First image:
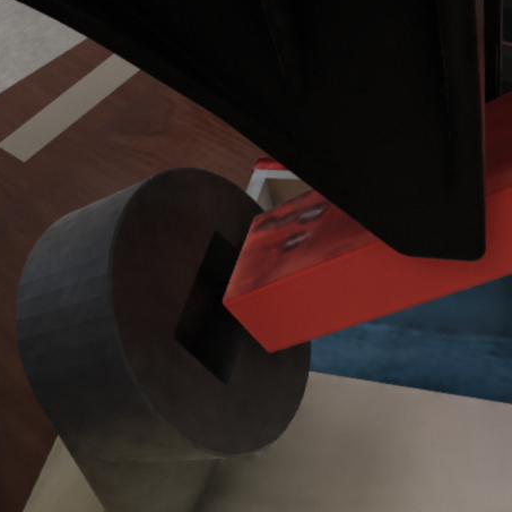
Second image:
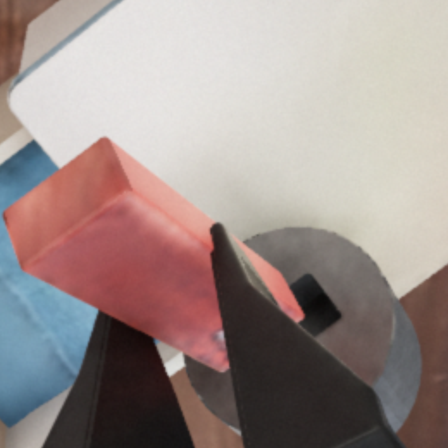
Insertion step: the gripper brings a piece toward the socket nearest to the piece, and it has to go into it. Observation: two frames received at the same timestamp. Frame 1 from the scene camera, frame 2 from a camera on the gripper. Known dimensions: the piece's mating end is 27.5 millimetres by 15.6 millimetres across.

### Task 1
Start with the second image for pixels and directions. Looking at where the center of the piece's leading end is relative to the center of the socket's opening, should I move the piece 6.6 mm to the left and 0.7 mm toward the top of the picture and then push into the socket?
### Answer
Not yet. That move goes the wrong way. Swing the piece's back end 5° to the right and 5° toward the top of the picture, pivoting on its leading end. Roll it 6° anticlockwise, as seen from its back end. Shift the piece 6.6 mm to the right and 0.7 mm toward the top of the picture. Then push it straight in.
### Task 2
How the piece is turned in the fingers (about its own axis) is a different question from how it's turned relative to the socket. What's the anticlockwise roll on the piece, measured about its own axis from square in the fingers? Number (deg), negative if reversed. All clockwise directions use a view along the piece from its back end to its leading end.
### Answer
6
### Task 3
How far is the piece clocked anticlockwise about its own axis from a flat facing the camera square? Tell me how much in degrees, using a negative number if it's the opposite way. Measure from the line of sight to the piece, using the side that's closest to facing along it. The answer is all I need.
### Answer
-27
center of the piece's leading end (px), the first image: [259, 282]
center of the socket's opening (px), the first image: [221, 304]
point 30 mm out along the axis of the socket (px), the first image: [346, 274]
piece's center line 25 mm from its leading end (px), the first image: [364, 239]
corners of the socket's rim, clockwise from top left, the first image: [215, 227], [263, 276], [227, 387], [171, 336]
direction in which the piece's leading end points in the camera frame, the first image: [-0.62, 0.40, 0.67]
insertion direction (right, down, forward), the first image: [-0.61, 0.29, 0.74]
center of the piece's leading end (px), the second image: [251, 322]
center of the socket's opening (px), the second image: [282, 324]
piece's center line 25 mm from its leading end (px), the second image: [208, 295]
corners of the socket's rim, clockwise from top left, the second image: [225, 332], [309, 271], [343, 316], [255, 380]
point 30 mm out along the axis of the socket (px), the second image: [242, 278]
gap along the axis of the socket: 6.2 mm
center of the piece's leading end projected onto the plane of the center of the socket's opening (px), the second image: [259, 331]
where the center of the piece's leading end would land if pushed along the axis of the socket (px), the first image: [236, 288]
